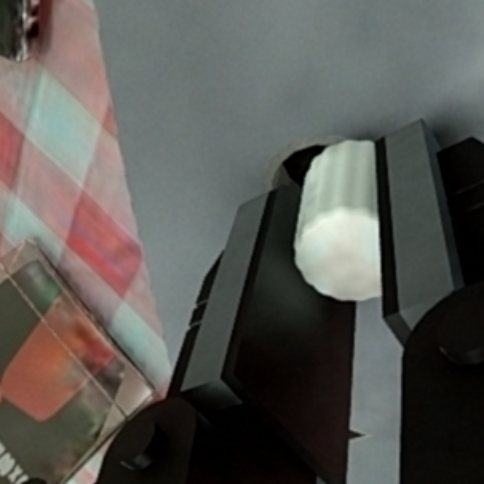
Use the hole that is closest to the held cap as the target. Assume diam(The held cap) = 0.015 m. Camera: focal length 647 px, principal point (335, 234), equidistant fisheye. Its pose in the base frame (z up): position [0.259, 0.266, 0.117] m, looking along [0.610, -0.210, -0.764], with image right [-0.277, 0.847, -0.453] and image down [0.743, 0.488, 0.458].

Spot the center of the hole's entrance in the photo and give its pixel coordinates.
(327, 192)
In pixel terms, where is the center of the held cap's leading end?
(357, 183)
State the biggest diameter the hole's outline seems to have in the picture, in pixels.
111 px
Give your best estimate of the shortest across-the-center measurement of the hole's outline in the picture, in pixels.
90 px
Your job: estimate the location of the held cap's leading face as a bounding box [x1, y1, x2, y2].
[306, 137, 408, 225]
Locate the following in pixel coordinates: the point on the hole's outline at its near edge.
(330, 144)
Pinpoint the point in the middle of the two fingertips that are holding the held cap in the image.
(364, 241)
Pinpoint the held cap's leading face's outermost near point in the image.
(362, 137)
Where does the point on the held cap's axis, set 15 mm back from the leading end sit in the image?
(353, 243)
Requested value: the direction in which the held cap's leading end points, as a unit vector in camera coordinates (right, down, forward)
[0.06, -0.57, 0.82]
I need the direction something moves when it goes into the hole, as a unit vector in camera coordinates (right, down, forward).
[0.06, -0.62, 0.78]
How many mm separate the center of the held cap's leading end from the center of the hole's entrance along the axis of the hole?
2.6 mm
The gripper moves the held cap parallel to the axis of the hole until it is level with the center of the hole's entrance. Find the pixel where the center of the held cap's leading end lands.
(358, 173)
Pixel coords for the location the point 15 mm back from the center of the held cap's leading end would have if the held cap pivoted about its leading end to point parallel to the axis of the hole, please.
(353, 248)
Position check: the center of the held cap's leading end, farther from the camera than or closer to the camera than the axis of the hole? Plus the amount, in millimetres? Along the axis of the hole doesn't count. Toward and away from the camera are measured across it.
closer, 3.9 mm
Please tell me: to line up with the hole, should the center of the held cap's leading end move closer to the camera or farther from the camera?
farther
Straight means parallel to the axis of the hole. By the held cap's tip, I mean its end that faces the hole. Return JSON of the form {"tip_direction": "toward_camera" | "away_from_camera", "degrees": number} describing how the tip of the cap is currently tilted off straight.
{"tip_direction": "away_from_camera", "degrees": 3}
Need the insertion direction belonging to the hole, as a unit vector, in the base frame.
[0.00, -0.42, -0.91]
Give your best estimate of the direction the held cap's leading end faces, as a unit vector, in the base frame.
[0.06, -0.40, -0.92]
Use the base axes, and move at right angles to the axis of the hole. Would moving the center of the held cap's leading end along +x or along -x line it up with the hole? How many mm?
+x, 4.8 mm
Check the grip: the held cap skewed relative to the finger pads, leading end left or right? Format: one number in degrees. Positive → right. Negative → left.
1
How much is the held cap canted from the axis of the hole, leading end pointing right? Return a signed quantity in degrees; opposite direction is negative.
1
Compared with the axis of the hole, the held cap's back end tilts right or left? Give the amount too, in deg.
left, 1 degree
